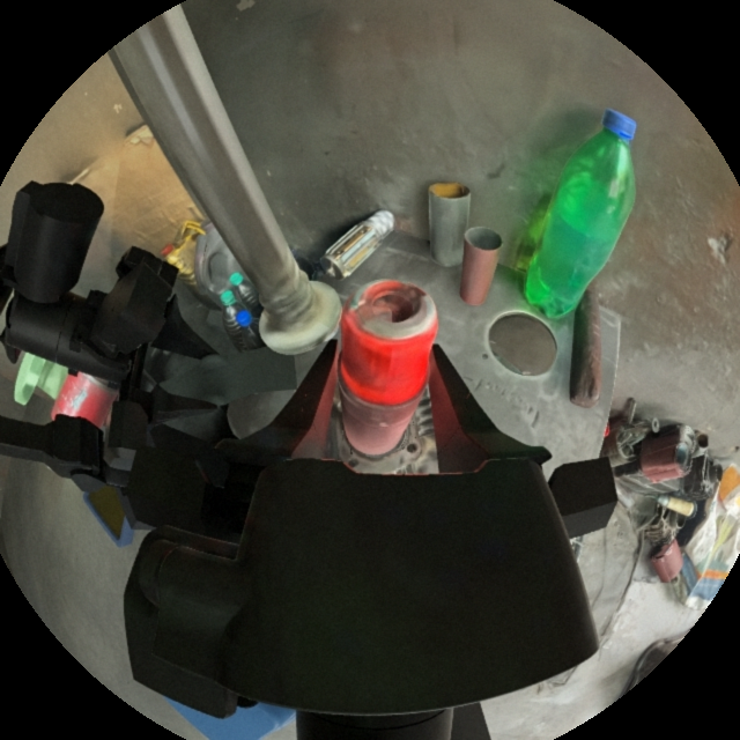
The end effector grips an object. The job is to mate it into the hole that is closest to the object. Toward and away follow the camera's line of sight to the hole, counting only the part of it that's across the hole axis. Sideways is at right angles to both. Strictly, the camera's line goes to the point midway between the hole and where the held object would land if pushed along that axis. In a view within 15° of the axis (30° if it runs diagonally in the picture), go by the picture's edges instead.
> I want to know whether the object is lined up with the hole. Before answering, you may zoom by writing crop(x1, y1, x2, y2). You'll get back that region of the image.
crop(200, 240, 470, 510)
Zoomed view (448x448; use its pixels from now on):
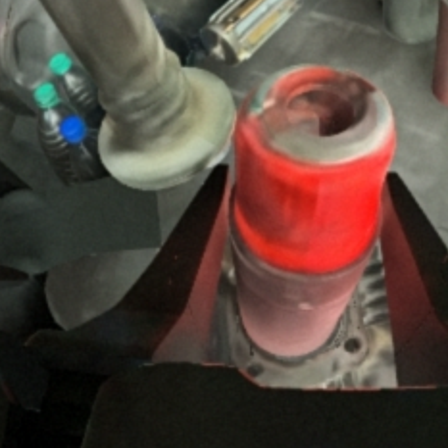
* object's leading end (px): (289, 309)
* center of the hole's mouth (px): (293, 314)
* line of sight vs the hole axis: 15°
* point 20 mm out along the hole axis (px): (287, 305)
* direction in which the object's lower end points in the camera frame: [-0.04, 0.50, 0.87]
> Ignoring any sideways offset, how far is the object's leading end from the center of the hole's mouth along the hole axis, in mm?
Can't tell exactly at this size: about 7 to 32 mm. A closer look would help.
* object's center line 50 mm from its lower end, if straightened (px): (270, 278)
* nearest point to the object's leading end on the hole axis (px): (289, 308)
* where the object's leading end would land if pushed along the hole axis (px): (292, 315)
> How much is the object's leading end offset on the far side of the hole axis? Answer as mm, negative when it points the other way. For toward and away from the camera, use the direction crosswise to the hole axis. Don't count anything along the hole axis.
0
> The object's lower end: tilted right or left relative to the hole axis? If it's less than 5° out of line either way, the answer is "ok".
left
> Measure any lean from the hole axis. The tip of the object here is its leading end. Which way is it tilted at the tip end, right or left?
left
